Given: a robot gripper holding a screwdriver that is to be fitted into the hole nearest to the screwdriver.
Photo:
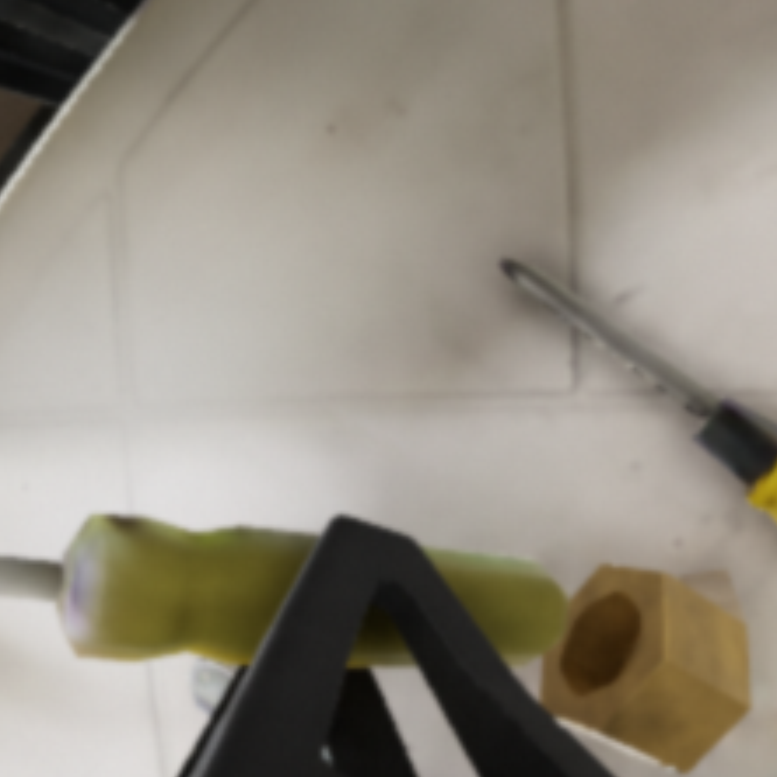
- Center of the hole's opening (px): (599, 643)
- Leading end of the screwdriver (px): (547, 614)
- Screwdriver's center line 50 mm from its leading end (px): (310, 598)
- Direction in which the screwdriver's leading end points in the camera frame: [0.82, 0.09, 0.56]
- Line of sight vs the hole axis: 51°
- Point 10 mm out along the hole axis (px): (563, 623)
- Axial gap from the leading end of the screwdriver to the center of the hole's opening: 14.3 mm
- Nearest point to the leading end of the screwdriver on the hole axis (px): (547, 614)
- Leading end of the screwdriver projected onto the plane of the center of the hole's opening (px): (599, 642)
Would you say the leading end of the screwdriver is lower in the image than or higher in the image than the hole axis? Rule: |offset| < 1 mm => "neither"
neither
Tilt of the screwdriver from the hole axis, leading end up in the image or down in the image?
Up
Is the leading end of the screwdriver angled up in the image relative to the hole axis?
Yes
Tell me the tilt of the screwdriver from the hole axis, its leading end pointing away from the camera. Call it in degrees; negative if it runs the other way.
10
